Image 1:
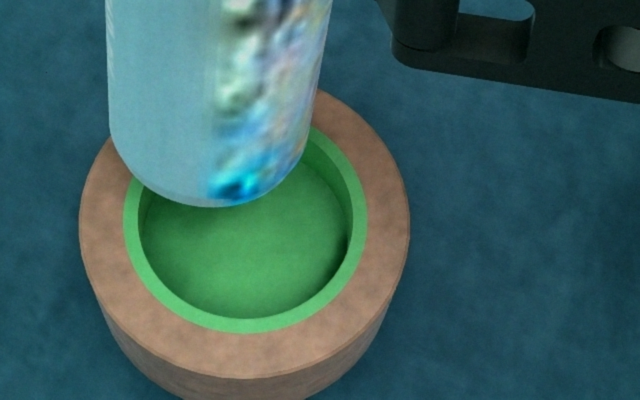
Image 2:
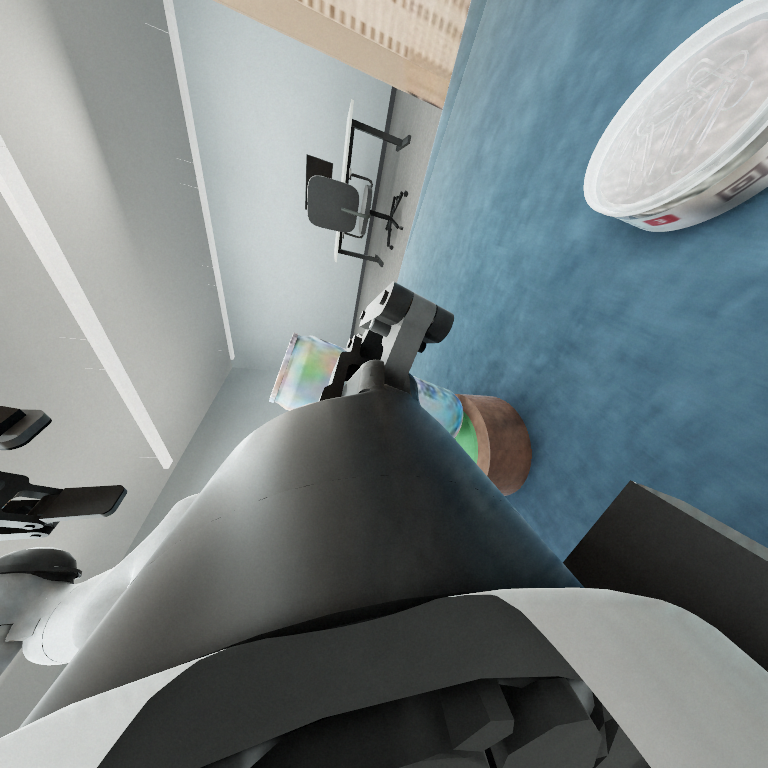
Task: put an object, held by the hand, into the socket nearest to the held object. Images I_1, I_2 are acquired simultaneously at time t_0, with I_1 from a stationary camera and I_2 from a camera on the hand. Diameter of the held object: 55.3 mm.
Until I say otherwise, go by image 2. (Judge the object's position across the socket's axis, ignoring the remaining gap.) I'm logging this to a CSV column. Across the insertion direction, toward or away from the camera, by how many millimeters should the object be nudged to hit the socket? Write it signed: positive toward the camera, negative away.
1.4
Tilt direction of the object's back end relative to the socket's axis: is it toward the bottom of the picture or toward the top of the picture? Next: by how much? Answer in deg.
Up, 12°
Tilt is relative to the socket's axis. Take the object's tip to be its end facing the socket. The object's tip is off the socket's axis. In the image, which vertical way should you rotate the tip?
Up
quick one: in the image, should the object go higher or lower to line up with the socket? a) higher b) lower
b
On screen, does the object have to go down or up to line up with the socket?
Down
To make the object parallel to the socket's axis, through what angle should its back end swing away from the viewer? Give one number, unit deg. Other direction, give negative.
10
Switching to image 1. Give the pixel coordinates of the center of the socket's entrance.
(246, 215)
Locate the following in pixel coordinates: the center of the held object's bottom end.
(208, 138)
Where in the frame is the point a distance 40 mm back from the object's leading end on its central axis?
(216, 34)
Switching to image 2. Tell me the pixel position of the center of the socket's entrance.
(452, 443)
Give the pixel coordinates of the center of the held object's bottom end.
(443, 418)
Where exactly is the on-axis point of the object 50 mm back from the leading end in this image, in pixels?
(399, 404)
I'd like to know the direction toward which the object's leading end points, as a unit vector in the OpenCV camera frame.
[0.86, 0.31, 0.40]
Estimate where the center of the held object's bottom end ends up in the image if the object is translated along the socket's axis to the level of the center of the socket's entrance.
(450, 419)
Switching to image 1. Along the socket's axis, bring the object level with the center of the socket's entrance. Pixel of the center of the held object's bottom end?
(209, 151)
